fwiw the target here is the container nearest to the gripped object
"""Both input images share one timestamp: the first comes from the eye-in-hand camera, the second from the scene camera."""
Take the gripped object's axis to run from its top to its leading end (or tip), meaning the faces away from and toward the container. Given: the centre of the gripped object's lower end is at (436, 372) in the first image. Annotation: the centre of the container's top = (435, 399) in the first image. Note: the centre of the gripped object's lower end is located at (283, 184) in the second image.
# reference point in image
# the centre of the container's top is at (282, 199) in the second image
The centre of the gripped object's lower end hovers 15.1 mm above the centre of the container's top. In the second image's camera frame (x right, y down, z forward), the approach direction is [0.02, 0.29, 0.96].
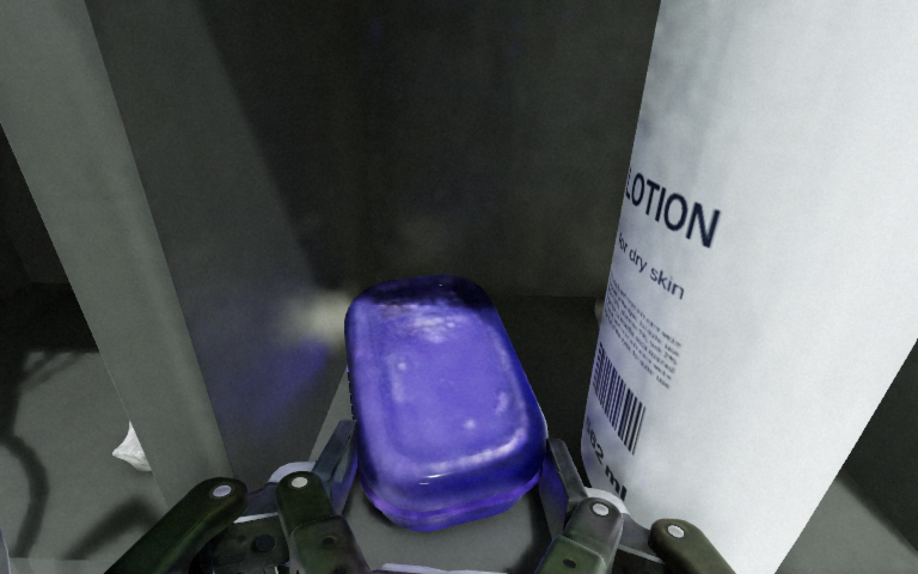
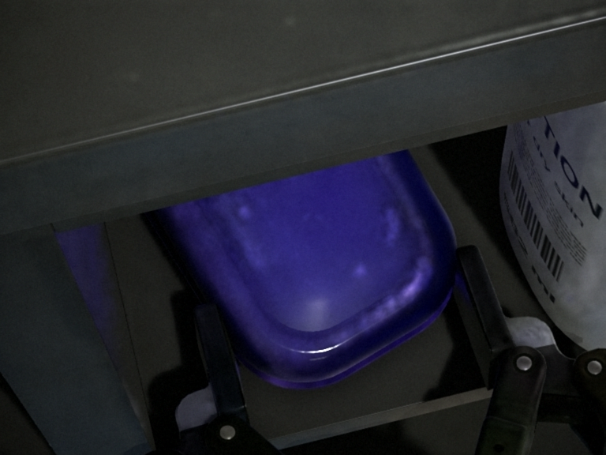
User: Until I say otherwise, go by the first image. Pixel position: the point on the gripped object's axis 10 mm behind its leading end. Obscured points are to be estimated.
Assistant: (437, 358)
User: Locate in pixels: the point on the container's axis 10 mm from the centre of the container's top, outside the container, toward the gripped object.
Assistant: (435, 381)
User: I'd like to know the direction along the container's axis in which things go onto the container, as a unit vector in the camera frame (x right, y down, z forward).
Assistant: [-0.01, 0.88, 0.47]
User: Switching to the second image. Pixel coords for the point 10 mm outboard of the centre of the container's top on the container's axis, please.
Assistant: (281, 189)
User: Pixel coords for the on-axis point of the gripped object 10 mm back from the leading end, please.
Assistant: (287, 181)
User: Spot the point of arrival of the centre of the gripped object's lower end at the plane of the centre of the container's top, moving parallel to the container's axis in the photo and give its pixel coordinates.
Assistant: (285, 200)
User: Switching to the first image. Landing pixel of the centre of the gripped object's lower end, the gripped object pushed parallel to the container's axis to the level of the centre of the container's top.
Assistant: (436, 400)
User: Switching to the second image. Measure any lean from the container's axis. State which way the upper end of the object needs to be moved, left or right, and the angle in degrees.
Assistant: Left, 6 degrees
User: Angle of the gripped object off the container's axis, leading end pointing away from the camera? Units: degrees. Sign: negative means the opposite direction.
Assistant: +14
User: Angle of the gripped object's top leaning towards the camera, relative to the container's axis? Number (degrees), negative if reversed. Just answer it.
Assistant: +14
